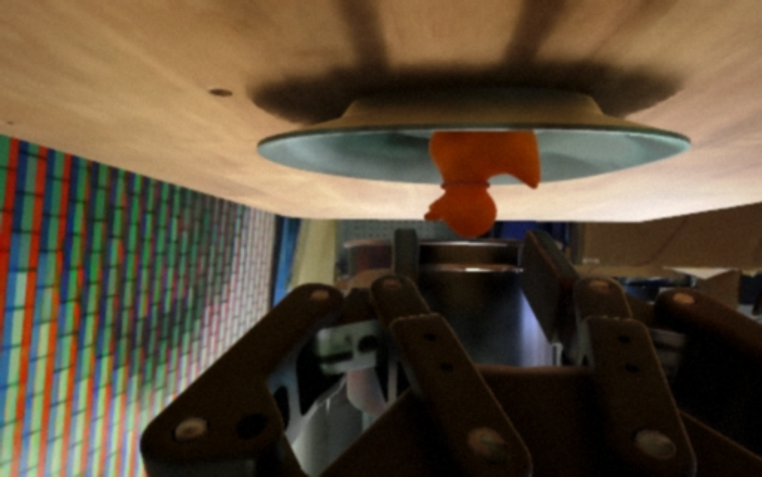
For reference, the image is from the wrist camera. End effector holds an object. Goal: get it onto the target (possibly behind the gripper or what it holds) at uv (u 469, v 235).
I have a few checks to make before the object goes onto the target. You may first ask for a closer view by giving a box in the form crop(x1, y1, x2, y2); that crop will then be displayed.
crop(320, 50, 680, 410)
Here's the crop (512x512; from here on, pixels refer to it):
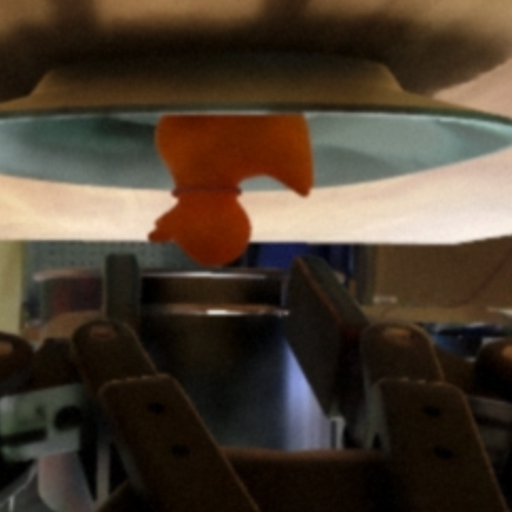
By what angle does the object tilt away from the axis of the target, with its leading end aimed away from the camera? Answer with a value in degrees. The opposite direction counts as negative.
1
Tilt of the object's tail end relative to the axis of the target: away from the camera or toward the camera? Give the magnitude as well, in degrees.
toward, 1°
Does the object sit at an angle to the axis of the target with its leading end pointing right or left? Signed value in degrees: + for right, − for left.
-1
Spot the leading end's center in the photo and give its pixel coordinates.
[184, 274]
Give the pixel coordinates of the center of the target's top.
[212, 262]
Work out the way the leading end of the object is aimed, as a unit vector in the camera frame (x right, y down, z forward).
[0.01, -1.00, 0.06]
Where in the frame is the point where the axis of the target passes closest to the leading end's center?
[212, 274]
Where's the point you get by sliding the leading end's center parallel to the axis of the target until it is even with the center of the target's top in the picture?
[184, 262]
